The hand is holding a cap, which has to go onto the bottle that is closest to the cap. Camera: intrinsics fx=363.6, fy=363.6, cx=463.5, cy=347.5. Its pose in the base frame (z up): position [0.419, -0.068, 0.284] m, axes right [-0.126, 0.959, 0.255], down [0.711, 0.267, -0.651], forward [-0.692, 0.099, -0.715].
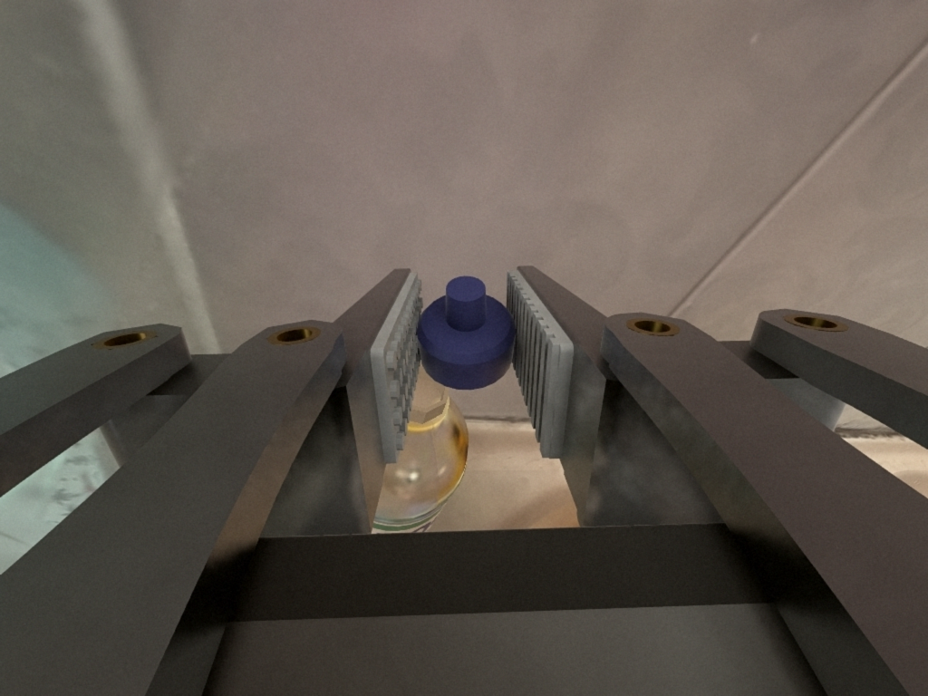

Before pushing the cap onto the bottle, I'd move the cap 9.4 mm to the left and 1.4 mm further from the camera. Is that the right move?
No. Swing the cap's top 15 deg to the right and 4 deg further from the camera, pivoting on its leading end. Then make that move, and slide it straight on.

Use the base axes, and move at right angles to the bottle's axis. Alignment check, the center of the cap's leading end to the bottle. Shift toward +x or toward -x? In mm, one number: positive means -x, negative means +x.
2.3

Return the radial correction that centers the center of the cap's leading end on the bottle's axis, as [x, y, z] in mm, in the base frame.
[-2.3, -9.2, 0.0]

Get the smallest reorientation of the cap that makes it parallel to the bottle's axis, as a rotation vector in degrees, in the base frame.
[-15, -3, 0]
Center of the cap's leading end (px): x=466, y=352
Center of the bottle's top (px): x=420, y=385
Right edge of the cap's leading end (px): x=512, y=359
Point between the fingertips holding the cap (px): x=465, y=310
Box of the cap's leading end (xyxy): [420, 320, 512, 390]
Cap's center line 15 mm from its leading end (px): x=465, y=311
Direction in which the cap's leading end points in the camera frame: [0.01, 0.66, 0.75]
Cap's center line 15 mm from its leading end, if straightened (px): x=482, y=312
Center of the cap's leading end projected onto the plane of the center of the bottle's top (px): x=447, y=398
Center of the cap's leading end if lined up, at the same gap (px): x=434, y=337
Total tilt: 15 deg
